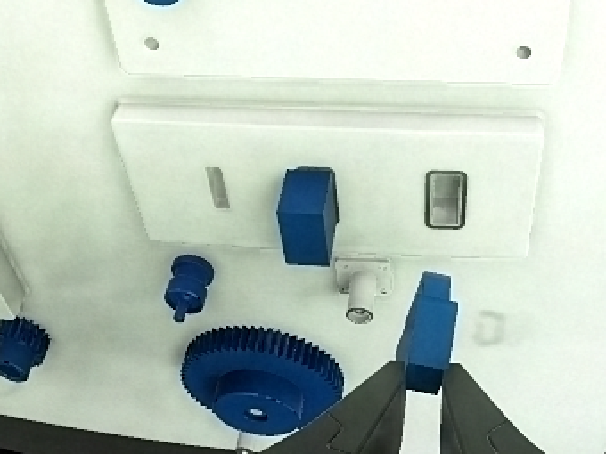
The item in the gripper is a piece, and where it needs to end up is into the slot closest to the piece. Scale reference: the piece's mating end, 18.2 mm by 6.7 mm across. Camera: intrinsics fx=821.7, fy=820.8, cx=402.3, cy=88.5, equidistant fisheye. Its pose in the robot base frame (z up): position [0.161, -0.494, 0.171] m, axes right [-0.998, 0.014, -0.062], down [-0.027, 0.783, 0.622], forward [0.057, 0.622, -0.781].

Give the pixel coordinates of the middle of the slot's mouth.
[445, 201]
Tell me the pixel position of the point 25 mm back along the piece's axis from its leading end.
[423, 376]
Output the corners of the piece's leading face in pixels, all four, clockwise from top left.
[424, 270], [451, 276], [431, 325], [405, 319]
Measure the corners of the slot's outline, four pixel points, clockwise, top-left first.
[432, 175], [460, 176], [458, 225], [431, 224]
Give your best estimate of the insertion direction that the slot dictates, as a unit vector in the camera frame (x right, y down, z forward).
[0.06, -0.62, 0.78]
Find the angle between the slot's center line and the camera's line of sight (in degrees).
46°
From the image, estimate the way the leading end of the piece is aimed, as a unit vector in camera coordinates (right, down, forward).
[0.06, -0.51, 0.86]
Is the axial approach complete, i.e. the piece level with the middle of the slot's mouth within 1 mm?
No
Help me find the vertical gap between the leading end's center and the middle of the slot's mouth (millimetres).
34 mm
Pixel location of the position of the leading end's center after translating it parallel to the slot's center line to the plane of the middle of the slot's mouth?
[432, 201]
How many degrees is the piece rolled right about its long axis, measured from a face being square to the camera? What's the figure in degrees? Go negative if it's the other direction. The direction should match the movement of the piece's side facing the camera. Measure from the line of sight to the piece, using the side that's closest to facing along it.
13
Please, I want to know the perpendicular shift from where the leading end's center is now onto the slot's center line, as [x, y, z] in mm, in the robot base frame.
[-3.6, -0.2, 0.0]
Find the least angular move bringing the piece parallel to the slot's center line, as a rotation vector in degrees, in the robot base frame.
[-8, 0, 0]
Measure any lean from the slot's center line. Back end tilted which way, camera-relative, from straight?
Toward the camera.
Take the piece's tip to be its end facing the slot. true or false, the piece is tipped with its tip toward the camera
false
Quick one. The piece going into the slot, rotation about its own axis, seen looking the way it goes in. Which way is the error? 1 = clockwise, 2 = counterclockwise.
1
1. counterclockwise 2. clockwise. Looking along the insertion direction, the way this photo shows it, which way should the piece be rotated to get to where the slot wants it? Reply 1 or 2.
1
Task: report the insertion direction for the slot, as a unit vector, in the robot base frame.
[0.00, 0.00, -1.00]
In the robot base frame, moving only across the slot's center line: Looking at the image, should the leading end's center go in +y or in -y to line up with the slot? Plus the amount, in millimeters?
0 mm
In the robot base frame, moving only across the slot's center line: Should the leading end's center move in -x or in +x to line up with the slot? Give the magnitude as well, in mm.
-x, 4 mm
